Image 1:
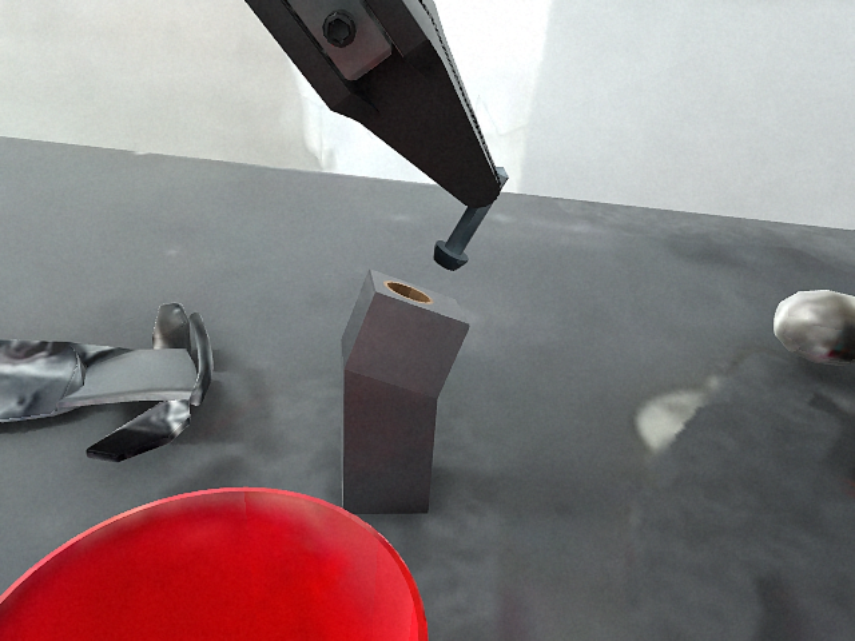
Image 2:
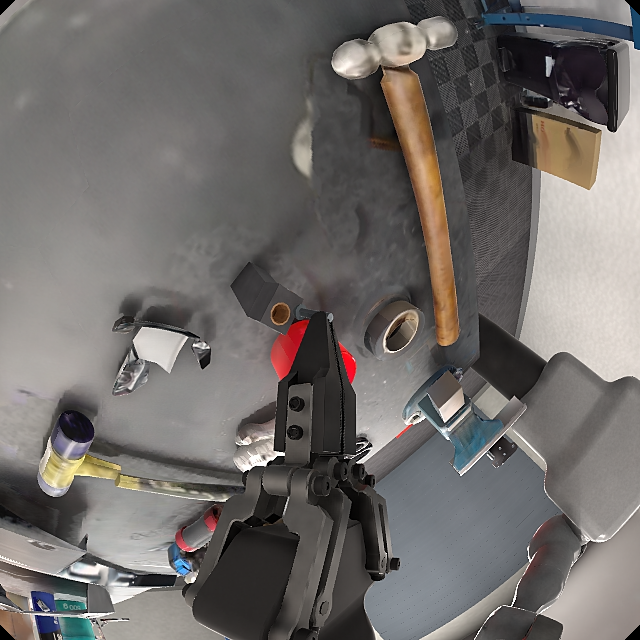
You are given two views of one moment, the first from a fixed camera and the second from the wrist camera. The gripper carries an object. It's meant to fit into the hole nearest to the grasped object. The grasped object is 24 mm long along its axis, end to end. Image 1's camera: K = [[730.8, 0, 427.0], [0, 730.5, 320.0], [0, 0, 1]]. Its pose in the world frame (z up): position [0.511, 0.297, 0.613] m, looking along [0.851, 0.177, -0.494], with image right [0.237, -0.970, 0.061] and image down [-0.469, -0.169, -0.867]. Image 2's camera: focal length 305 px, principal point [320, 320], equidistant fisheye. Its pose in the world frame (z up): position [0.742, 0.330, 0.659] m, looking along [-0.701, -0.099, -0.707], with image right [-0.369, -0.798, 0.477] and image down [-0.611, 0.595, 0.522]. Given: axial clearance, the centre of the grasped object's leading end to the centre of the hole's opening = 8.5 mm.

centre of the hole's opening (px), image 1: [408, 292]
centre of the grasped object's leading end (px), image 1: [443, 265]
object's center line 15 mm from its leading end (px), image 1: [480, 204]
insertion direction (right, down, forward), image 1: [-0.38, 0.88, 0.27]
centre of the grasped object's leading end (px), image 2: [296, 311]
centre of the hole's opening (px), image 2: [280, 313]
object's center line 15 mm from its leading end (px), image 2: [318, 315]
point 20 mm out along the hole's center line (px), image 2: [300, 320]
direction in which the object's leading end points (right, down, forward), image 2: [-0.71, -0.15, 0.69]
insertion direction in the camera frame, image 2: [-0.55, -0.15, 0.82]
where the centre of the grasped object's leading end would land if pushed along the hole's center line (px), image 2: [287, 308]
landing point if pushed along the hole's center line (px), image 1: [427, 302]
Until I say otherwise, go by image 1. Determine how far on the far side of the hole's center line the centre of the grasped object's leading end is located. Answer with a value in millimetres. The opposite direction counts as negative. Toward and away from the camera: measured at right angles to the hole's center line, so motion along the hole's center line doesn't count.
-1.3
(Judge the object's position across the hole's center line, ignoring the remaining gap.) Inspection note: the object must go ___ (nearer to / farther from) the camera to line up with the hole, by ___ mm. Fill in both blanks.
Farther from, 1.3 mm
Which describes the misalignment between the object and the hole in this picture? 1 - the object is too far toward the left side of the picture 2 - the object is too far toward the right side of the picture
2
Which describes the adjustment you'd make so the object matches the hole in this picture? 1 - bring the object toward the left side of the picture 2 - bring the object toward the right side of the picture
1
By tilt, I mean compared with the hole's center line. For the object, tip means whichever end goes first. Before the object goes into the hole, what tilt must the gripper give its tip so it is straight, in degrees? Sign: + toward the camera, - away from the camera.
+9°
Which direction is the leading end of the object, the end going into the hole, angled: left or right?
left
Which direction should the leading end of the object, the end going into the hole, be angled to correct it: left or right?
right
